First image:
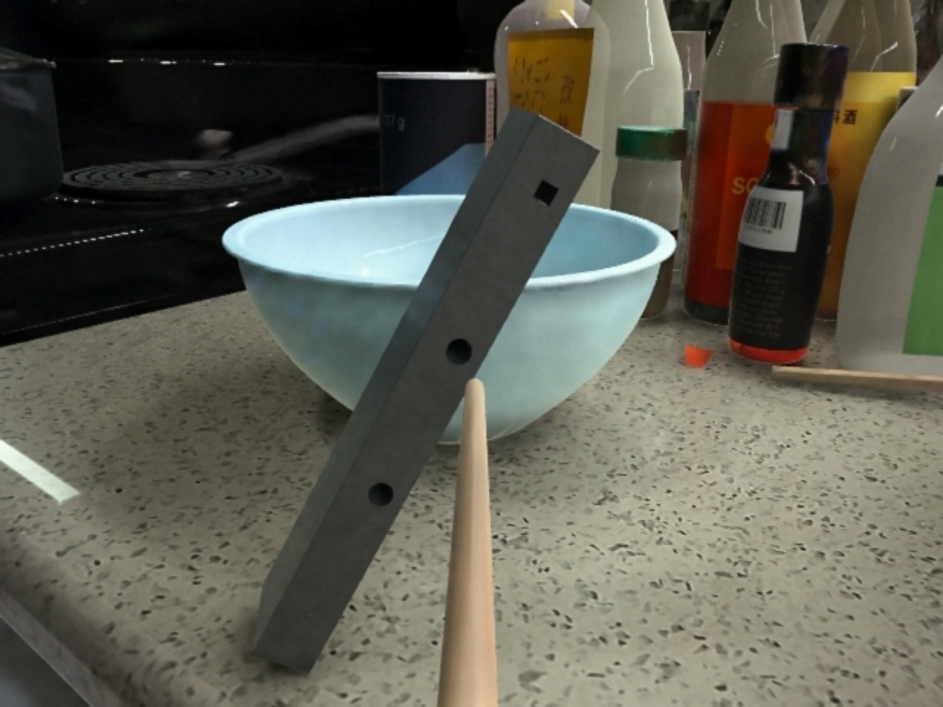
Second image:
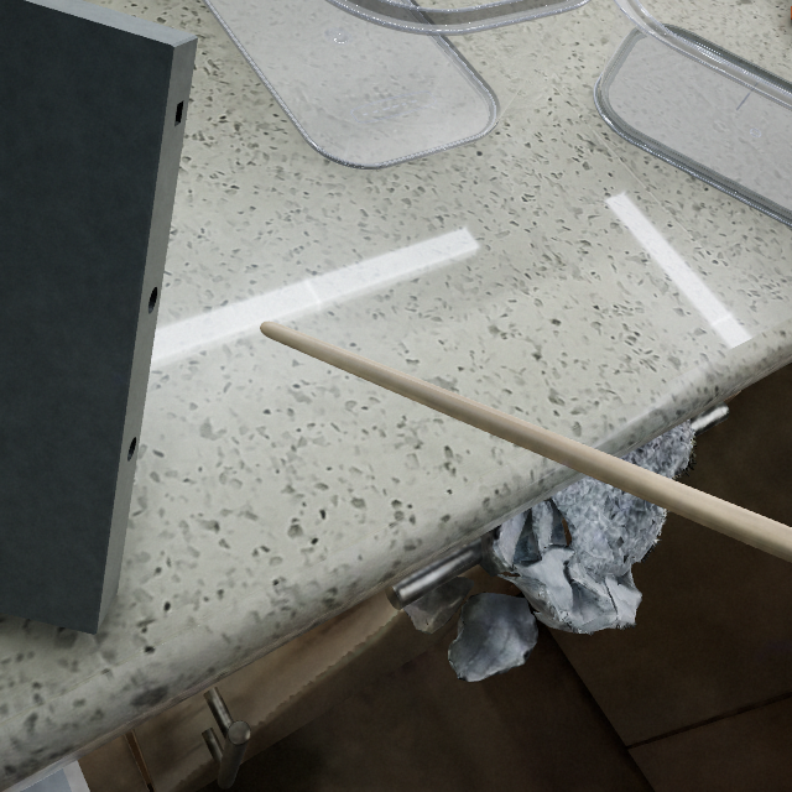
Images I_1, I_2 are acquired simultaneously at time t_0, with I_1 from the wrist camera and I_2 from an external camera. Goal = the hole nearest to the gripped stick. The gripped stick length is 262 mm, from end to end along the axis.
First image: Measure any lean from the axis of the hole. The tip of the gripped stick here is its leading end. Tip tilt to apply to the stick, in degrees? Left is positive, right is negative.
+8°

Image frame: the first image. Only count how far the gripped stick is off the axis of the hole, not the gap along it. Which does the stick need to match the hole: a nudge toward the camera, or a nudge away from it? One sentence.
It needs a nudge away from the camera.

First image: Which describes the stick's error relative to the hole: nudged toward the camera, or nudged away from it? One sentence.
It's nudged toward the camera.

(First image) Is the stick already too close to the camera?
Yes

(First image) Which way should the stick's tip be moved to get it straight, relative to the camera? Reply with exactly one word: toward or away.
toward

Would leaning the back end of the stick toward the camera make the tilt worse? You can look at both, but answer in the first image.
Yes

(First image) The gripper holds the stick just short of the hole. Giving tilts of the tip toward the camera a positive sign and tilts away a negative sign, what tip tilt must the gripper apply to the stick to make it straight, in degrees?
+3°
